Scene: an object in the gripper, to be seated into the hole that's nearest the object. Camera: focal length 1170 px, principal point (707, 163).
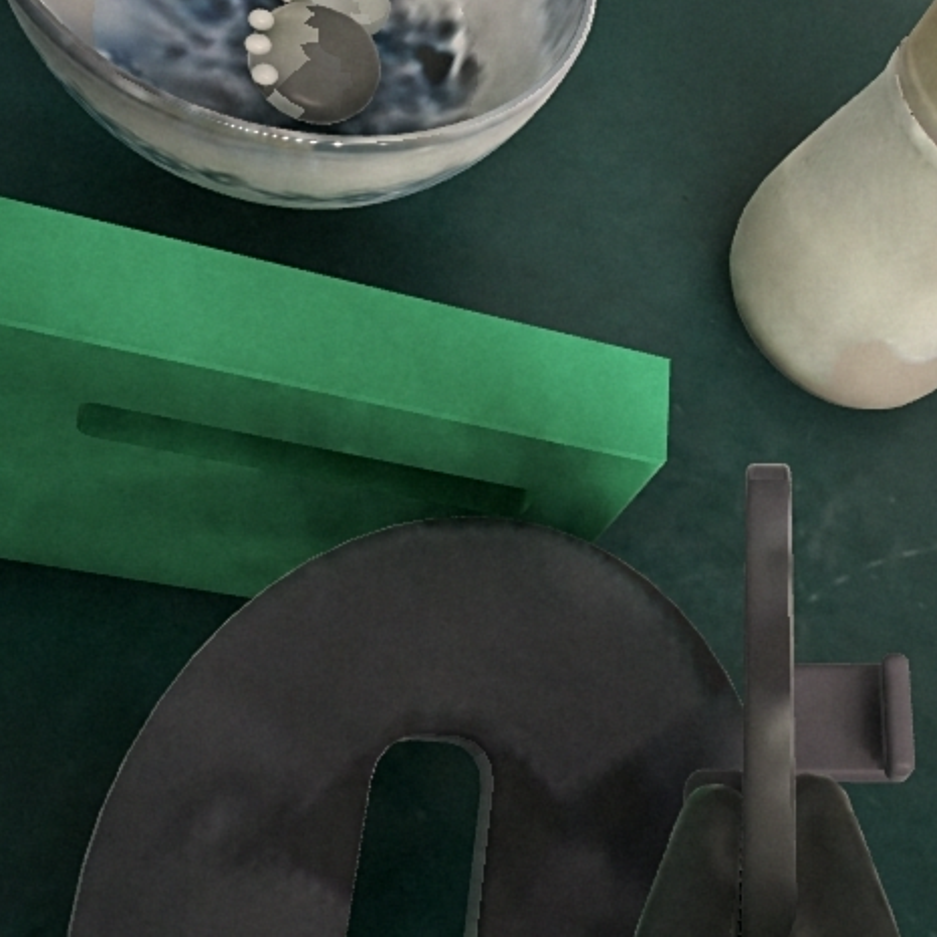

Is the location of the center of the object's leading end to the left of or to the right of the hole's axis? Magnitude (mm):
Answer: right, 27.6 mm
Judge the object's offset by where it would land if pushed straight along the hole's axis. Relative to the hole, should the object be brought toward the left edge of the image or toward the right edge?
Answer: It should be brought toward the left edge.
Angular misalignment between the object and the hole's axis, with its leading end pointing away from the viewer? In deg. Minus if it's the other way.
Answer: -9
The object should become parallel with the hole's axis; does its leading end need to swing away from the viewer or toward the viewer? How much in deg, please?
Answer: away, 9°
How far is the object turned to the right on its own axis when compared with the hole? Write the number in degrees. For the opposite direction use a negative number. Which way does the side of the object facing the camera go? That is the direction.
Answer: +1
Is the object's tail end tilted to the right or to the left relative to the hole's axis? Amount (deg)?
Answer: right, 1°
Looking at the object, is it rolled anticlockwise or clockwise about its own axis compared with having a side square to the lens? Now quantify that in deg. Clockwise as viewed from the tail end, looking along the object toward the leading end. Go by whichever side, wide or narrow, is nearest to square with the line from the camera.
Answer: clockwise, 15°
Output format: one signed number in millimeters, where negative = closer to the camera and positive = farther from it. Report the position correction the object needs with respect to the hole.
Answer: -2.6
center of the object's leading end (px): (507, 522)
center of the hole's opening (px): (316, 463)
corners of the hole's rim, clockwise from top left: (78, 399), (540, 491), (520, 518), (76, 433)
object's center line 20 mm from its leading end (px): (490, 671)
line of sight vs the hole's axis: 64°
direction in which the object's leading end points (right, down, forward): [0.02, -0.84, 0.55]
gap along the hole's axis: 3.9 mm
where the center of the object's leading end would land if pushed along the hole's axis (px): (510, 496)
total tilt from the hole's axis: 9°
